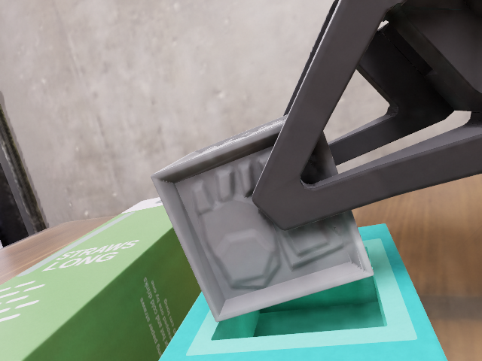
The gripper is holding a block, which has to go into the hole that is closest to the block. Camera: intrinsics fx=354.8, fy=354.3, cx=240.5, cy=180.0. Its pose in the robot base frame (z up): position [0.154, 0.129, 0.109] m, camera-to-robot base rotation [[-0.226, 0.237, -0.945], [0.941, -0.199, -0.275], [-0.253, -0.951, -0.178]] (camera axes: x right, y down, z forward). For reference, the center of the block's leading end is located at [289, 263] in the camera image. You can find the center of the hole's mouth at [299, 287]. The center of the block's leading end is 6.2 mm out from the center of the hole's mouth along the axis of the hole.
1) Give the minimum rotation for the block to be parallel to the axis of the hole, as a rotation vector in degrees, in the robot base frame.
[-7, -1, 0]
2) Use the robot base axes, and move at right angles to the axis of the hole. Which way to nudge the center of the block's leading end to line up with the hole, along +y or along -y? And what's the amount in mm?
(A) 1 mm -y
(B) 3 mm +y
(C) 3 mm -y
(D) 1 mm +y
B
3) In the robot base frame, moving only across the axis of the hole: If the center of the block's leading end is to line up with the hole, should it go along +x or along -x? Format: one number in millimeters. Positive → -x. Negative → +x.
-7
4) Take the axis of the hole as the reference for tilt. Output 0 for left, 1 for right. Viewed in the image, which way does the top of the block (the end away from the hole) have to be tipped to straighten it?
1
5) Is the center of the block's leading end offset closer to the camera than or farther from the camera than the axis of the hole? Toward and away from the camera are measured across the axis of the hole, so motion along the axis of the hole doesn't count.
Farther
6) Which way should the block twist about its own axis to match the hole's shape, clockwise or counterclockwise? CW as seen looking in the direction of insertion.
Clockwise
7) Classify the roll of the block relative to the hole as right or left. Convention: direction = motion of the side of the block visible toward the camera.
Right
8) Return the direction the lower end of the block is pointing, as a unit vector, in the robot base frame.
[-0.02, 0.12, -0.99]
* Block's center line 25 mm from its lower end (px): [266, 206]
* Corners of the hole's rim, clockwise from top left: [246, 263], [366, 246], [387, 326], [210, 340]
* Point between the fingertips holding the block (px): [269, 192]
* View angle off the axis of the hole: 61°
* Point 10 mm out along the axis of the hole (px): [293, 262]
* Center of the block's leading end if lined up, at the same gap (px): [295, 272]
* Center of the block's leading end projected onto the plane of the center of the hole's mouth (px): [293, 278]
